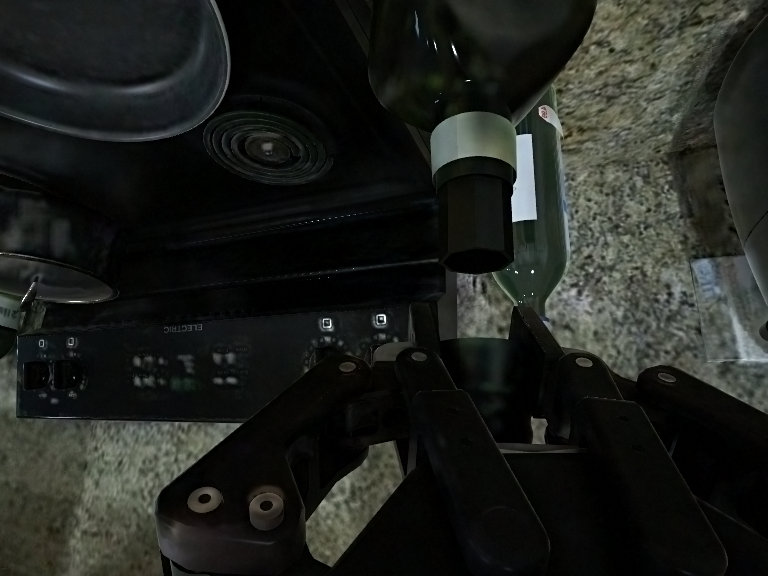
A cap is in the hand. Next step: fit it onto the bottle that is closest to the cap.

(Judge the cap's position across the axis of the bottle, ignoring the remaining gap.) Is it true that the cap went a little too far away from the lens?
No

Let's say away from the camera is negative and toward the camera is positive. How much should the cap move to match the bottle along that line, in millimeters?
-1.7 mm

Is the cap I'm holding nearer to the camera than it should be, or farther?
It's nearer than it should be.
